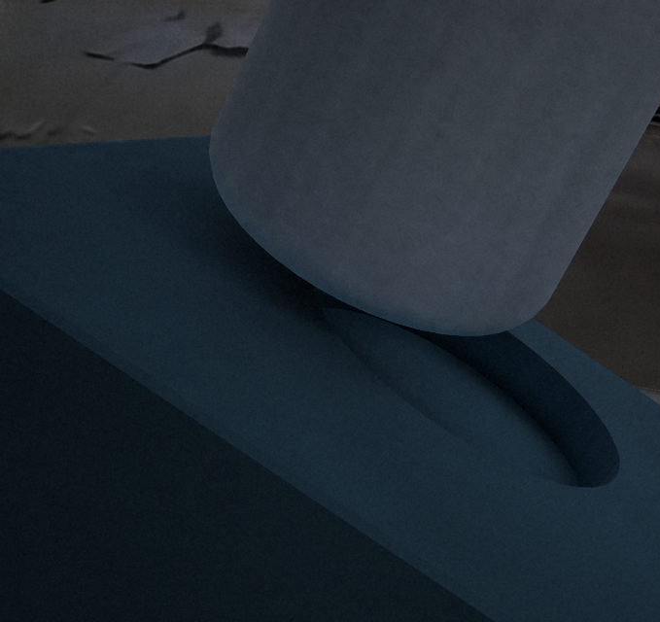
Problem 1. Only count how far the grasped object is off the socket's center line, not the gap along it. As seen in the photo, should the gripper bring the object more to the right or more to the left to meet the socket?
It should bring it more to the right.
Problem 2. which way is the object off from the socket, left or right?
left
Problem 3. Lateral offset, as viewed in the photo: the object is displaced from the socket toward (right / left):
Left
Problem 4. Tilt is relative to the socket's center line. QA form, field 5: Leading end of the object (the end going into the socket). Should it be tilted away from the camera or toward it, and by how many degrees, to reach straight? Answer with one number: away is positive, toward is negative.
-14°
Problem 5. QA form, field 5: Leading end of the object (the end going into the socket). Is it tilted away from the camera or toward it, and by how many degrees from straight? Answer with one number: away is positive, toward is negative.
14°
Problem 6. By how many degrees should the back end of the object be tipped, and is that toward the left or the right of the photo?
3°, toward the right.
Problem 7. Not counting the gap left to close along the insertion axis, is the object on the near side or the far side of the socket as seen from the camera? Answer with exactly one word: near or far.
near
